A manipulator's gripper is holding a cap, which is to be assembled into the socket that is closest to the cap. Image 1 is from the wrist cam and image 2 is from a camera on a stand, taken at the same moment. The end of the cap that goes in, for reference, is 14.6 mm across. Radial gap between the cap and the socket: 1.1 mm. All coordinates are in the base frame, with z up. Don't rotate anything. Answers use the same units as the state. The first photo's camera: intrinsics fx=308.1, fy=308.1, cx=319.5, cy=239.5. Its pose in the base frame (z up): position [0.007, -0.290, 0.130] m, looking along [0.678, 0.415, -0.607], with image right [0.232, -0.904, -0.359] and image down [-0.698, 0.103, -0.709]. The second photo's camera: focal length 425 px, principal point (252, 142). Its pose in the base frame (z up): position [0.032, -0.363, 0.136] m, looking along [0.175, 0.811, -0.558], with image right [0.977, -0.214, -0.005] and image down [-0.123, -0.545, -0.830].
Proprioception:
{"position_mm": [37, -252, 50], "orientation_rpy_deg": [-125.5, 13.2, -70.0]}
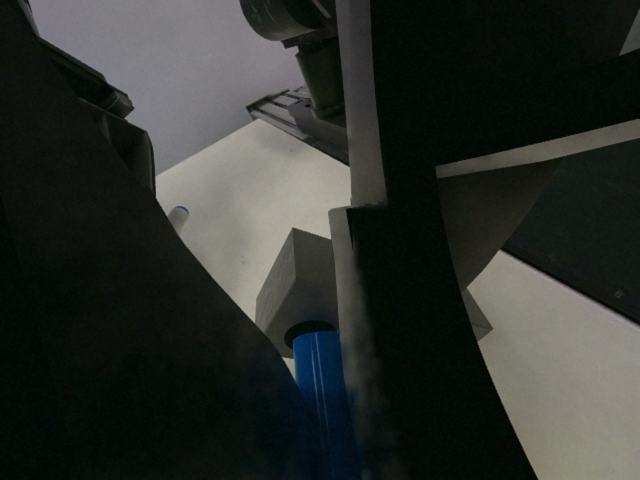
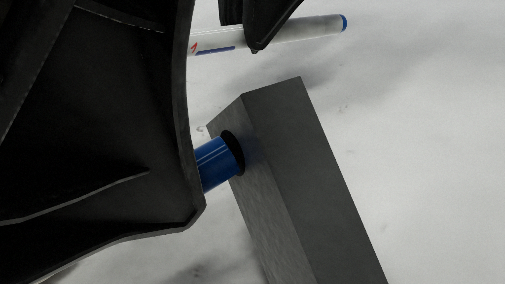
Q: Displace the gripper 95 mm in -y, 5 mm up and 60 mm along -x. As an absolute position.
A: [-23, -347, 55]
